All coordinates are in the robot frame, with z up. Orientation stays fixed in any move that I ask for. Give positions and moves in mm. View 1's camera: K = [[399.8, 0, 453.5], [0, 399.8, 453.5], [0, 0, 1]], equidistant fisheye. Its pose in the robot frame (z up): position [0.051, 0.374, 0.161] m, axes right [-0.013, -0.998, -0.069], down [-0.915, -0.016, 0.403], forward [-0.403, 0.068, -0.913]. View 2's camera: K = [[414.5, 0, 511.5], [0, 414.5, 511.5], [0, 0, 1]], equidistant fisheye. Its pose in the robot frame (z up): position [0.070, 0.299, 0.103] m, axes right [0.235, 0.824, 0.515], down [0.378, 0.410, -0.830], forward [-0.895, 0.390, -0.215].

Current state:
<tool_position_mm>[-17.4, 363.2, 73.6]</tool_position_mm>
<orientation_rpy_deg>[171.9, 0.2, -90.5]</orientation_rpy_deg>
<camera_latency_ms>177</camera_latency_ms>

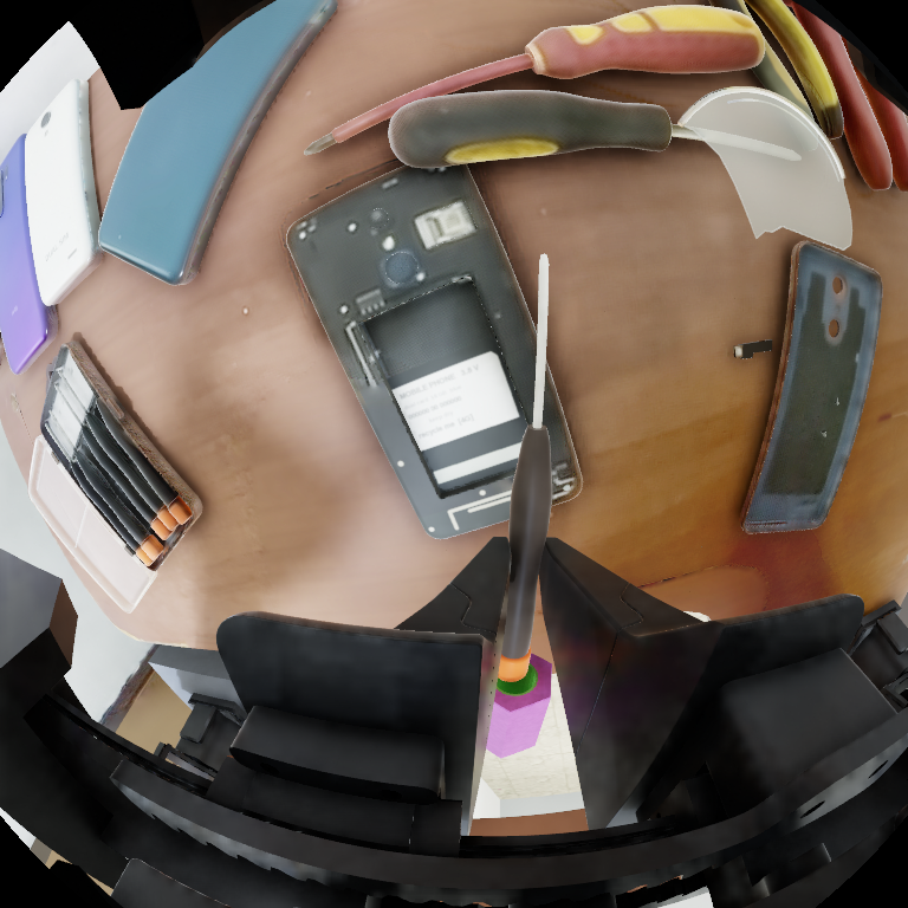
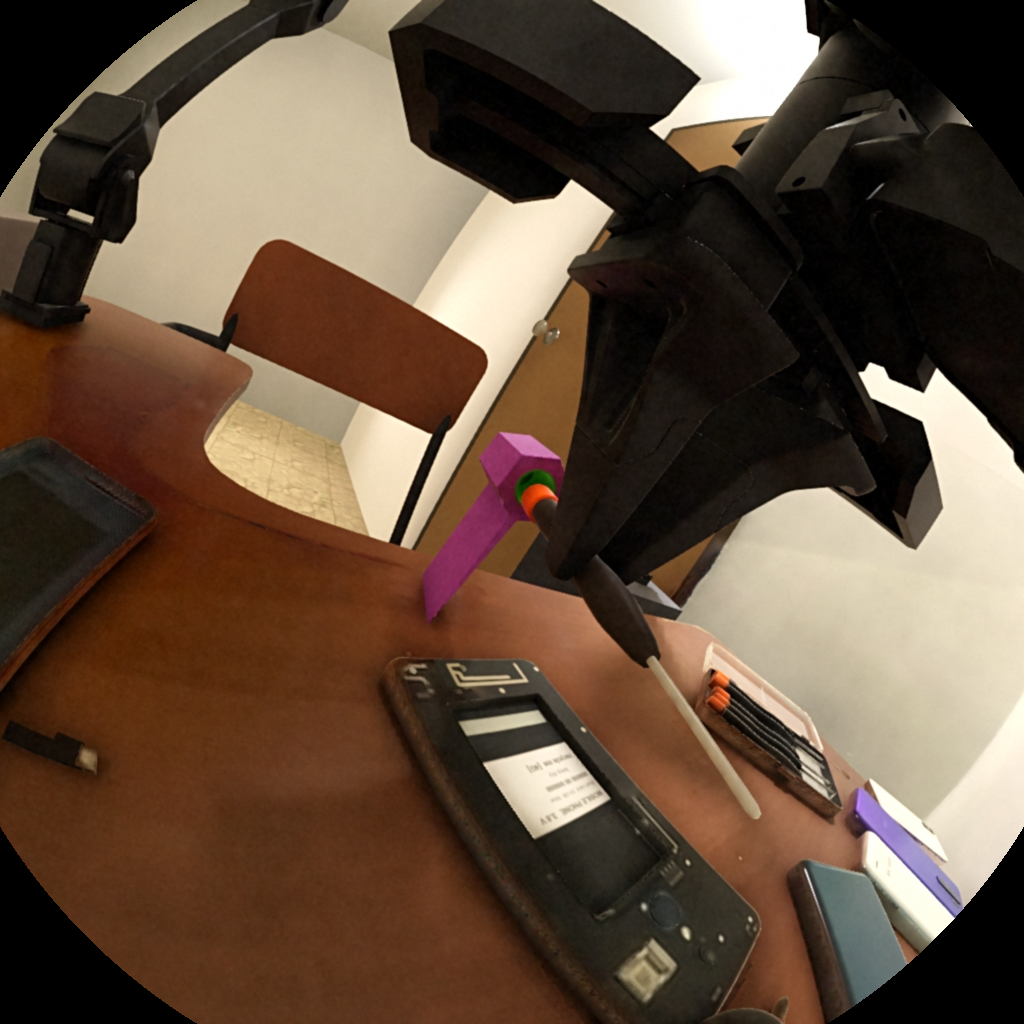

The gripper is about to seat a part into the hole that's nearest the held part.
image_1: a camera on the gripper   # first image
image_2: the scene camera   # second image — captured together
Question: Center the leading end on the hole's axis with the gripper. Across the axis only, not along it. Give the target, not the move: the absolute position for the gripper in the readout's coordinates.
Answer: [-17.4, 361.7, 76.1]
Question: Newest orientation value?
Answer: [171.9, 0.2, -90.5]
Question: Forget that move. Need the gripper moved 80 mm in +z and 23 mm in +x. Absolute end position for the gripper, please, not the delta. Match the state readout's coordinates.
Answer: [5.6, 363.2, 153.6]
